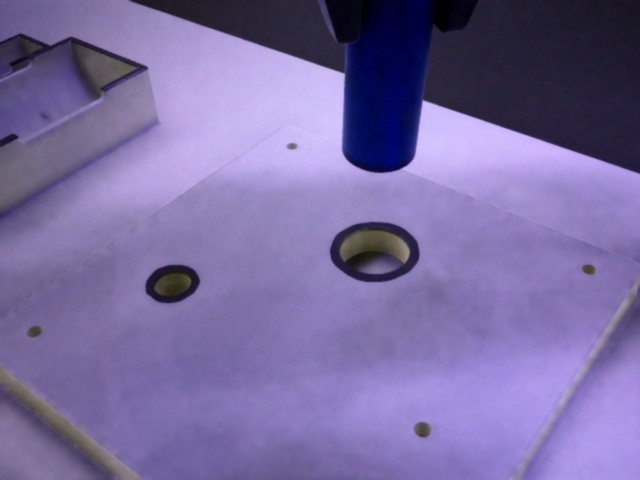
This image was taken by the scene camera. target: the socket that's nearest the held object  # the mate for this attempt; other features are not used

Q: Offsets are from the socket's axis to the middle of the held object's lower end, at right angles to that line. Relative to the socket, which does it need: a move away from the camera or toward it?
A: away

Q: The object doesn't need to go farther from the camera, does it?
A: Yes, it does.

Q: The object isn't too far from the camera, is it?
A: No, it isn't.

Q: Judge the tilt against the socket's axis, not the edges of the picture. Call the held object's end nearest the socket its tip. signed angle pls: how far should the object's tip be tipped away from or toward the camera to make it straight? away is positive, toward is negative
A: -6°

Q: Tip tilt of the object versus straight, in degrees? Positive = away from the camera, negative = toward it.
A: +6°

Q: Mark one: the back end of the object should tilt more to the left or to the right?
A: left

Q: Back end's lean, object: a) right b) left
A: a

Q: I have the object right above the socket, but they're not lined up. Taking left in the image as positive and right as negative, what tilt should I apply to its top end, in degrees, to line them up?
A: 3°
